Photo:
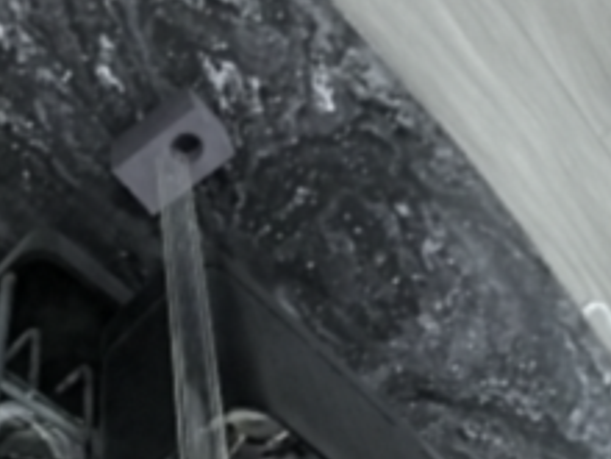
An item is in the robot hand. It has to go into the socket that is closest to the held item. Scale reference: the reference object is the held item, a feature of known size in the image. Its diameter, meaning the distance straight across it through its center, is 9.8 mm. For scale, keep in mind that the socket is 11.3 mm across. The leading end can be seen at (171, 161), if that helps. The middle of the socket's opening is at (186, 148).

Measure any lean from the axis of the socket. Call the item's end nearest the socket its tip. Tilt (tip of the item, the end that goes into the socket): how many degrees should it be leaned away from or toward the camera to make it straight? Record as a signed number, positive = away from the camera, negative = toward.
6°
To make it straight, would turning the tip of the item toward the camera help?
No
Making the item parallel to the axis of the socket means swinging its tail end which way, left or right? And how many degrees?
right, 2 deg
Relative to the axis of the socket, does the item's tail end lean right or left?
left
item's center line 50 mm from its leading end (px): (181, 238)
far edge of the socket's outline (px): (189, 163)
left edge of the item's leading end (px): (156, 164)
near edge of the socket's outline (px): (183, 133)
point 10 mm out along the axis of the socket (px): (189, 158)
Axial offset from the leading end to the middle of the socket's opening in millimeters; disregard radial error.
Unclear from this far: probably 0 to 29 mm. A closer look would settle it.
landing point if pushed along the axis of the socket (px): (169, 148)
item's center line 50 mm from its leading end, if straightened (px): (182, 219)
